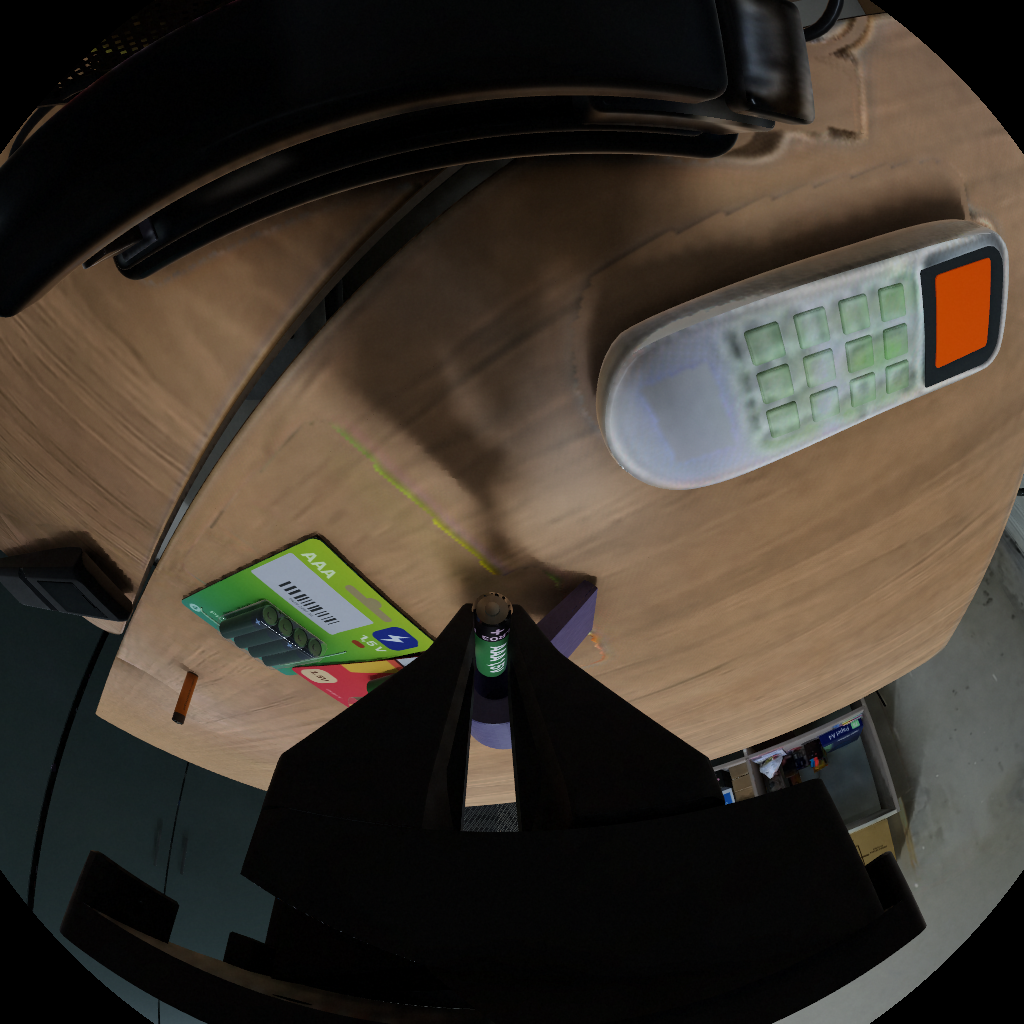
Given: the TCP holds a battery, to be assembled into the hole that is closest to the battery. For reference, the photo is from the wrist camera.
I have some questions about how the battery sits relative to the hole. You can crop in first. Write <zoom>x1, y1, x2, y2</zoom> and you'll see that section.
<zoom>410, 570, 550, 710</zoom>
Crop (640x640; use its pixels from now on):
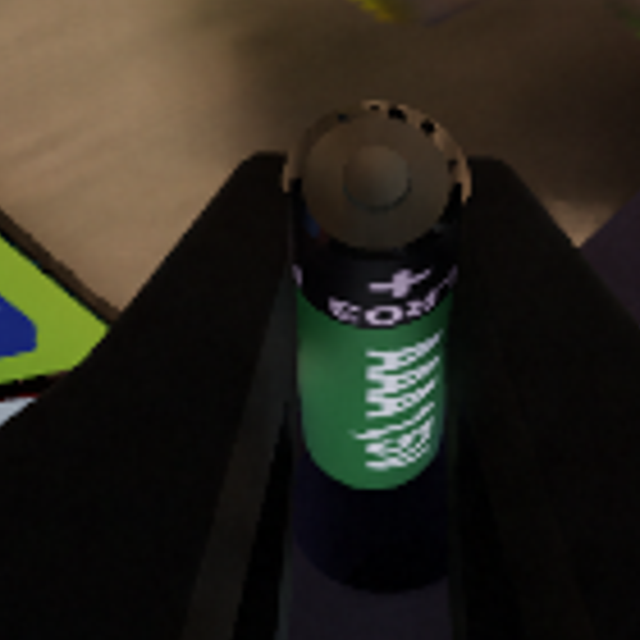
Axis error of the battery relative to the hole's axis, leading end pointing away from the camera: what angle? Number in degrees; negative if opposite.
+9.8
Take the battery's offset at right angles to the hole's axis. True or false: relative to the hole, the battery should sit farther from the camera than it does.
False
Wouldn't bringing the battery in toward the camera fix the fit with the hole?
Yes
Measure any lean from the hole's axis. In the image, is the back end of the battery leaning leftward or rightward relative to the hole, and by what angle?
Rightward, 4.7°
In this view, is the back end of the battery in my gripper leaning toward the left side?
No
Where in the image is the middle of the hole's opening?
(389, 498)
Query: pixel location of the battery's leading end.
(372, 425)
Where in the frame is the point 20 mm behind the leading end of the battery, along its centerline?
(373, 332)
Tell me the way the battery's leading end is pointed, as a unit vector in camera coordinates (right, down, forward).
[-0.05, 0.62, 0.79]
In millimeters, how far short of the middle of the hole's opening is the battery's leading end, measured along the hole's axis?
7.7 mm
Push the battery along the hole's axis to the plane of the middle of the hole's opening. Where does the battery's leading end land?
(384, 468)
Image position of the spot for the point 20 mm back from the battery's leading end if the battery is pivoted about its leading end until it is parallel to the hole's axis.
(336, 293)
